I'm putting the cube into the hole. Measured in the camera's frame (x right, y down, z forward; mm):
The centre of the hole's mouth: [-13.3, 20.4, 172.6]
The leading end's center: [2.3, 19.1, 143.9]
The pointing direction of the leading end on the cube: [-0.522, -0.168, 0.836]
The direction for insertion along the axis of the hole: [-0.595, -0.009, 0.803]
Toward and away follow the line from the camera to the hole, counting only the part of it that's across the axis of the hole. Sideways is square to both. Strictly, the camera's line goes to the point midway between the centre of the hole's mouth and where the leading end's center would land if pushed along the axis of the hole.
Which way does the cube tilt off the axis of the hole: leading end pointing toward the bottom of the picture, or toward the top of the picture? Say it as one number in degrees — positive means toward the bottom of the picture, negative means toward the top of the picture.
-10

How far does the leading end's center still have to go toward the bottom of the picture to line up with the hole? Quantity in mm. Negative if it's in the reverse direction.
0.5

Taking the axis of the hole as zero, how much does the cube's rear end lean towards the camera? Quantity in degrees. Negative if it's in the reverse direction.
2

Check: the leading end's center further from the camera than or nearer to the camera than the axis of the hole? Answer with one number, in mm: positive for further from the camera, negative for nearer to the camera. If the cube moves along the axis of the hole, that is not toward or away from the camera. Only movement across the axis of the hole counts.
-4.8
